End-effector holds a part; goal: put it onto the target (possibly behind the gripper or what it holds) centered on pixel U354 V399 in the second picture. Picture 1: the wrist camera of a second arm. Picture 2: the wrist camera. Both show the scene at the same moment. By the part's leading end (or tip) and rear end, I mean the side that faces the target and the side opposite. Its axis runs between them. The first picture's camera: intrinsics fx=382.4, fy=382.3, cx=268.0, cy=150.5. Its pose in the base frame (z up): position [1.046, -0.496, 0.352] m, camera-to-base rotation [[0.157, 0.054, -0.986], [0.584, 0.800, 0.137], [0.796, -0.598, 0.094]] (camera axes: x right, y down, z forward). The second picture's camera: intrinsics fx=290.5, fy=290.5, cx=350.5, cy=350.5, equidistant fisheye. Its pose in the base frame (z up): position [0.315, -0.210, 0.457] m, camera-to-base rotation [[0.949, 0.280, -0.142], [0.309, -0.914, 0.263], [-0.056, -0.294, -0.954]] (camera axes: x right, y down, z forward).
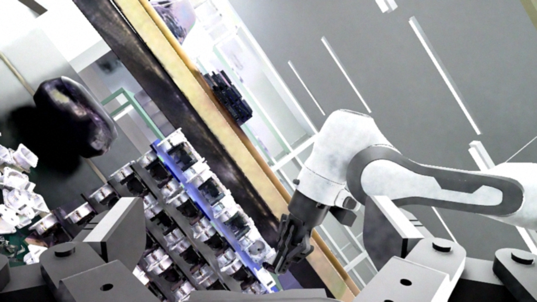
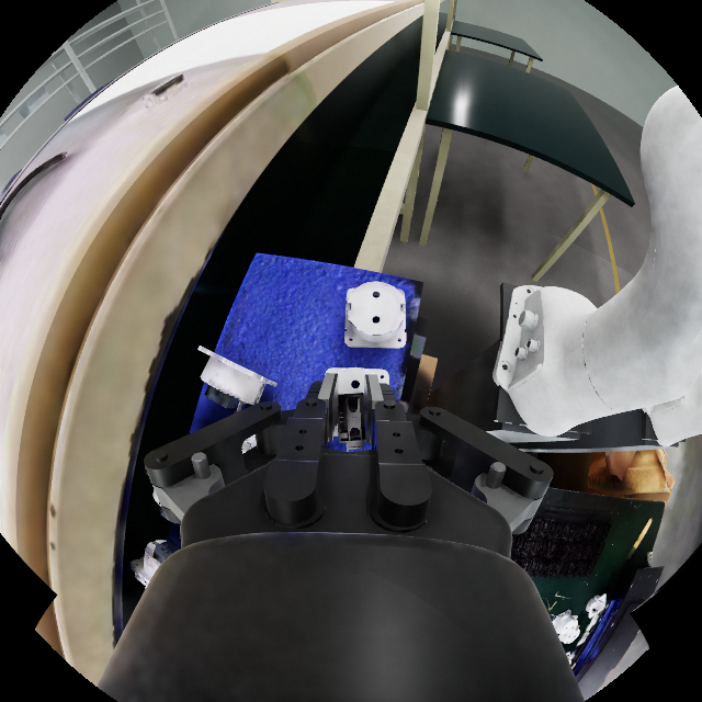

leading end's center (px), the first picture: (268, 269)
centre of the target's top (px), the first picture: (269, 275)
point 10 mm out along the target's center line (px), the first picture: (273, 272)
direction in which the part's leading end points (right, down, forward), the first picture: [-0.60, 0.79, 0.09]
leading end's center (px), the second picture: (352, 418)
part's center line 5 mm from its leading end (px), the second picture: (352, 420)
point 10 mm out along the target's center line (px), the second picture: (354, 397)
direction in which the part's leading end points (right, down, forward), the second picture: [0.01, -0.03, 1.00]
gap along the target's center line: 6.3 mm
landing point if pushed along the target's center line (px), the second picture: (353, 419)
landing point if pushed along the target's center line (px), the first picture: (266, 271)

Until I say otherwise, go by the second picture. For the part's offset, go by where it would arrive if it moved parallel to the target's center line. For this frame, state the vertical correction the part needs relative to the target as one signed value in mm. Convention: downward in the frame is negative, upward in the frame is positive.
+12.6 mm

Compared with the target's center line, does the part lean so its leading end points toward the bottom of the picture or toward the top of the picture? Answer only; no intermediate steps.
up

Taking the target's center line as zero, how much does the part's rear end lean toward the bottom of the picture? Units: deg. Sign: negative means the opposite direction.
19
